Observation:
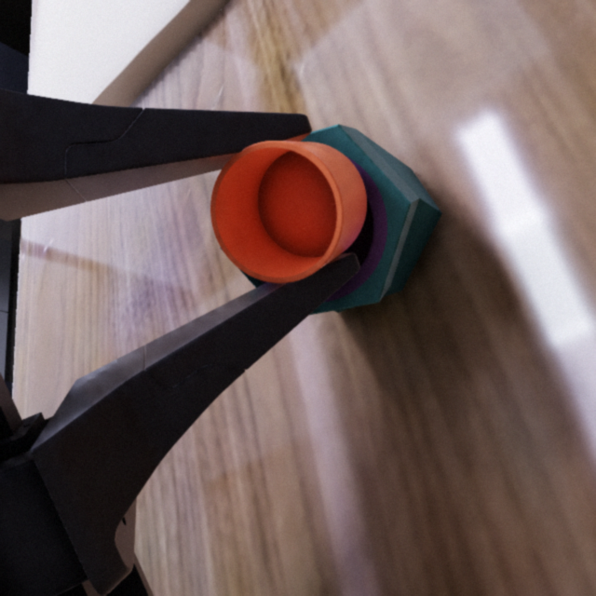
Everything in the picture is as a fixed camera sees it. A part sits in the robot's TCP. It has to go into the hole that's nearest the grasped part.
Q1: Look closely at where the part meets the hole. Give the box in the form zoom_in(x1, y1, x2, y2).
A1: zoom_in(190, 80, 470, 360)
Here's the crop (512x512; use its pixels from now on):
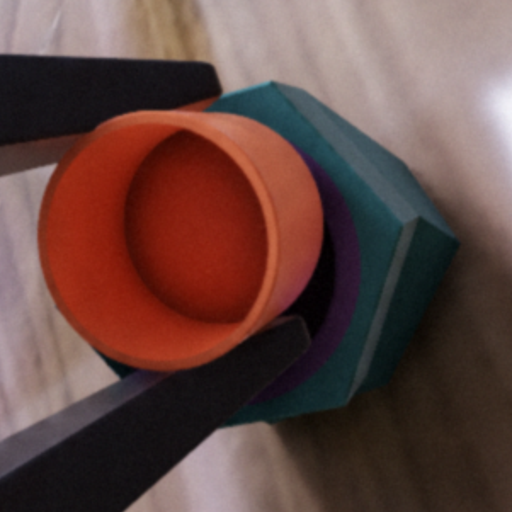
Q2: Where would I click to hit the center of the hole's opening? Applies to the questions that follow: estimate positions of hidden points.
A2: (218, 268)
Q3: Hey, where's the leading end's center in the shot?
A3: (219, 224)
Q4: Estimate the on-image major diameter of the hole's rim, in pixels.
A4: 238
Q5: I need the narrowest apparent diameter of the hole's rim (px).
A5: 226
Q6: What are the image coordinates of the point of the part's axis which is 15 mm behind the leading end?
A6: (182, 235)
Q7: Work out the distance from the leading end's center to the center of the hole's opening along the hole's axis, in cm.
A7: 0.16
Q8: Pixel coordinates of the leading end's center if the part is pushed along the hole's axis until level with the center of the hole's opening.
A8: (222, 223)
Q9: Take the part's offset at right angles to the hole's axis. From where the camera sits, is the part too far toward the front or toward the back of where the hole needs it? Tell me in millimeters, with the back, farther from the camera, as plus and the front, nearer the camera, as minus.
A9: -2.5 mm
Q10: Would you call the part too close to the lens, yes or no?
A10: Yes
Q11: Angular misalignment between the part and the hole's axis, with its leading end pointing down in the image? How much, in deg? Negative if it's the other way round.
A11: -1
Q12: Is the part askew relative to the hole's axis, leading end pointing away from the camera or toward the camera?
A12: toward
